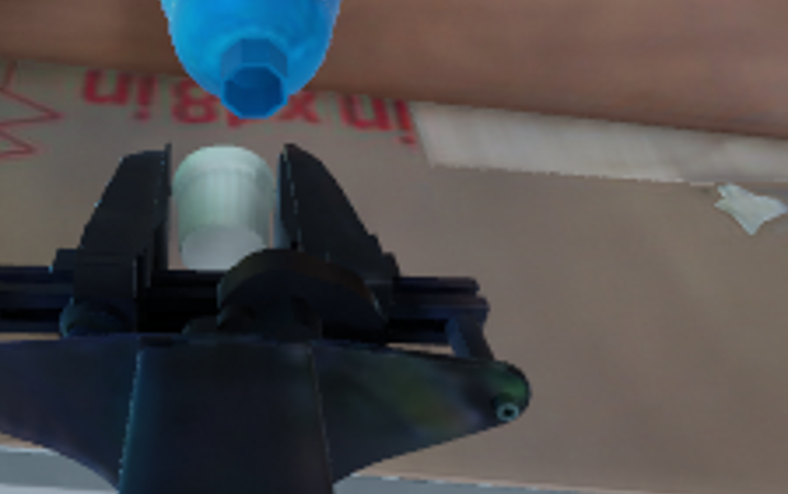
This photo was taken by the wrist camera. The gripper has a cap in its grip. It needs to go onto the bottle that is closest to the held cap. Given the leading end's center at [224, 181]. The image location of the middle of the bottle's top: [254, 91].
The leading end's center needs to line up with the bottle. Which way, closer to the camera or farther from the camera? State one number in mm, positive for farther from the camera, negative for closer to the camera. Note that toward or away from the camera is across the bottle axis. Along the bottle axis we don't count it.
-8.3
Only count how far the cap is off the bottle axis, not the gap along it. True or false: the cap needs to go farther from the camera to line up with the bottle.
False
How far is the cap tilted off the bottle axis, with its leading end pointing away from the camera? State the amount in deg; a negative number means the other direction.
-0.3
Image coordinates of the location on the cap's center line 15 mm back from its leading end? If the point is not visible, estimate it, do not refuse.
[223, 225]
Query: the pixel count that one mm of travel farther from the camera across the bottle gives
2.9
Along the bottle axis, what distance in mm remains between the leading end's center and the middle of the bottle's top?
28.1 mm
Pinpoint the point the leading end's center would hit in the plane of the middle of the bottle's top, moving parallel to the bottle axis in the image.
[226, 114]
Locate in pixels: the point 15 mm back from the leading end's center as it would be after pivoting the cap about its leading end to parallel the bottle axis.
[222, 225]
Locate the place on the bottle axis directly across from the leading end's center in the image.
[255, 157]
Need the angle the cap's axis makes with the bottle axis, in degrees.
0.9
